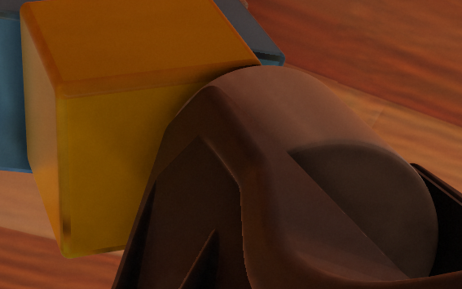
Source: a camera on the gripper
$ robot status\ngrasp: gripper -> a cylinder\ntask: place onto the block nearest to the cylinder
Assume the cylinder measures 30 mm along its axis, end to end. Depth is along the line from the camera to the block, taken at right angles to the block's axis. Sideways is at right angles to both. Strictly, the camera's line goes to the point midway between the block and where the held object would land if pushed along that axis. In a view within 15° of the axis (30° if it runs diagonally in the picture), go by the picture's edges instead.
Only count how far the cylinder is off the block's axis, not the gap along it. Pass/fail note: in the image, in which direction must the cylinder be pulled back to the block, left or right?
Left

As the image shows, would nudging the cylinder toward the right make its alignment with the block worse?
Yes

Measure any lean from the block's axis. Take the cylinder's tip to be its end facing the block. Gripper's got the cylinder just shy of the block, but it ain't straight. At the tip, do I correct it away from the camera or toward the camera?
Toward

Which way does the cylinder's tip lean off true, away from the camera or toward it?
Away

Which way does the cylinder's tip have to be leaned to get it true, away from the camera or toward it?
Toward
